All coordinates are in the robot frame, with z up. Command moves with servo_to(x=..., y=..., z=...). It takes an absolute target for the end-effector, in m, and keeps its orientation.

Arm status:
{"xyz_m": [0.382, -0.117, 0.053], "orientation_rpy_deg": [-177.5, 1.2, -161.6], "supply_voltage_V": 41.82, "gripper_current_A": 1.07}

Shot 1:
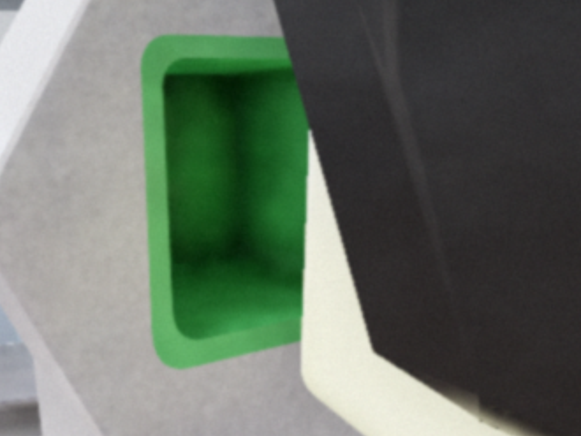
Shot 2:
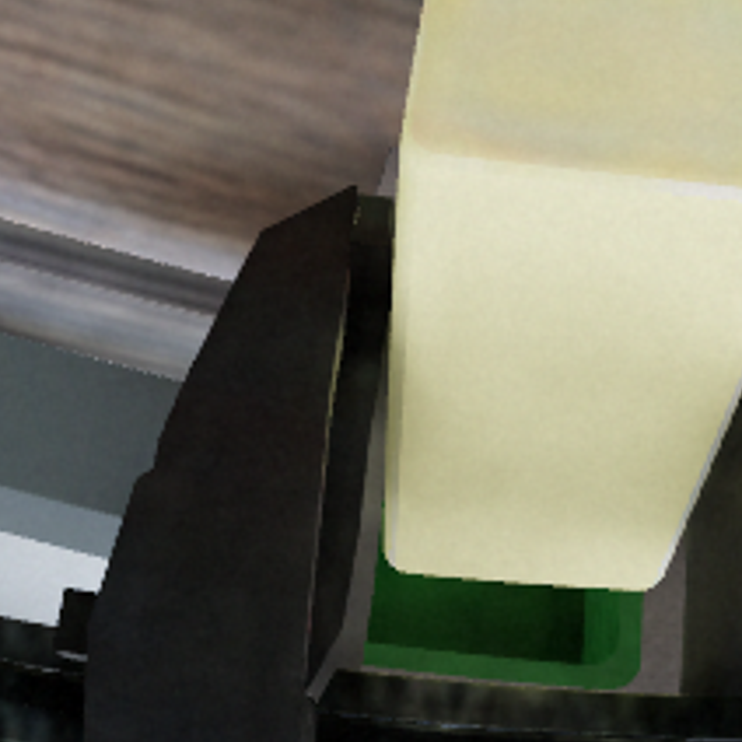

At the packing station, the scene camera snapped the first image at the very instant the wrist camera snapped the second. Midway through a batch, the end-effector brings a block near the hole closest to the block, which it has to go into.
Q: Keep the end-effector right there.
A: servo_to(x=0.382, y=-0.117, z=0.053)
